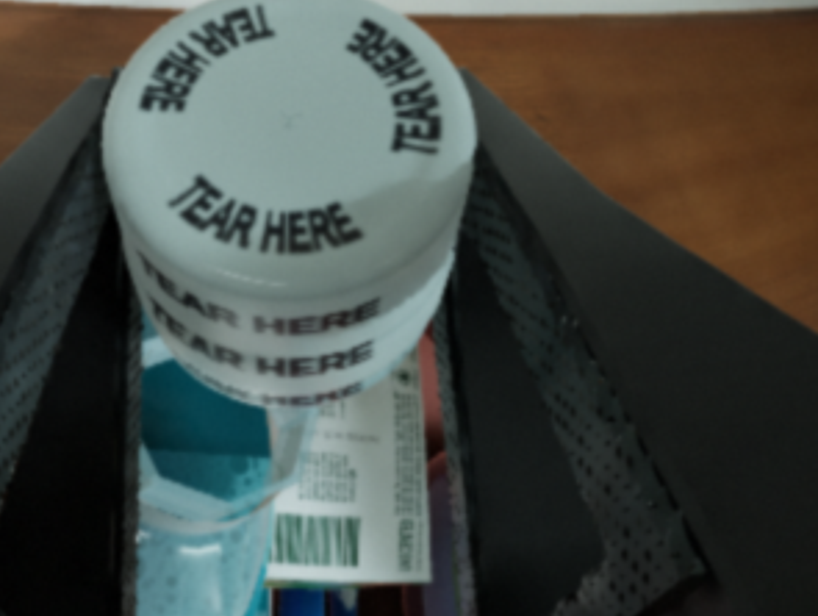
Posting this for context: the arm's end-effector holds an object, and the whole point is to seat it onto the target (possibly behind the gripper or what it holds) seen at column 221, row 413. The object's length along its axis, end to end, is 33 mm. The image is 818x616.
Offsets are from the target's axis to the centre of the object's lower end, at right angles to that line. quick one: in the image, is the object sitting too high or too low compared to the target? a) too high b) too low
a
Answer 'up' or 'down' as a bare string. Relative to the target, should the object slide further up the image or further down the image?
down
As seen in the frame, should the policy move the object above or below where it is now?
Below
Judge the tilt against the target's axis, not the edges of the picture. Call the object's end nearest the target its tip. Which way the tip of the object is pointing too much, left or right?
It points too much to the right.
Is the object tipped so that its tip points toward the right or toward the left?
Its tip points toward the right.
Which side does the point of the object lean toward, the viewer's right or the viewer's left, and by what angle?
The viewer's right, 22°
